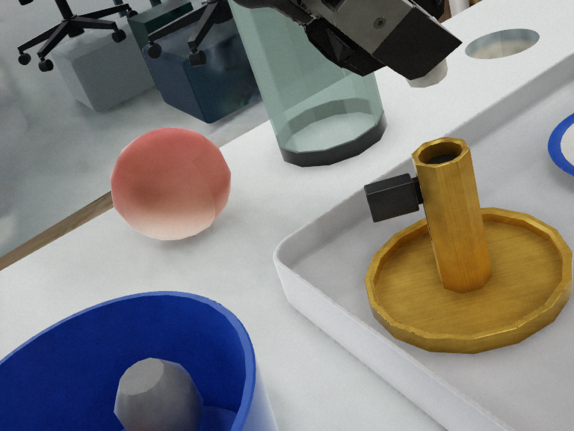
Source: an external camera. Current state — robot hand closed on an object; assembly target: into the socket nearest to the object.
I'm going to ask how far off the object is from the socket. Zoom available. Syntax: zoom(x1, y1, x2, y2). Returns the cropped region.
zoom(340, 40, 510, 210)
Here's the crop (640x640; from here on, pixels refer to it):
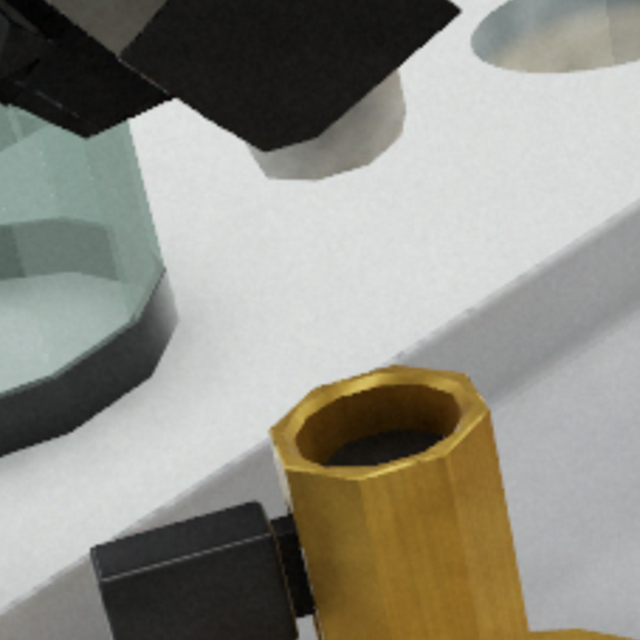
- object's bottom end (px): (328,149)
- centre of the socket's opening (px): (376,418)
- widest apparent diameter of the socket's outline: 176 px
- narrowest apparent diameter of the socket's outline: 83 px
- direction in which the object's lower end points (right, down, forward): [0.30, 0.80, 0.52]
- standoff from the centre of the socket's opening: 33.8 mm
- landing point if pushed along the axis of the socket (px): (384,426)

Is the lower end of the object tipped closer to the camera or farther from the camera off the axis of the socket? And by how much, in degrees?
farther, 1 degree

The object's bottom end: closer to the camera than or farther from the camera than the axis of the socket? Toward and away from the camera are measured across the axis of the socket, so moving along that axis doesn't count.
closer
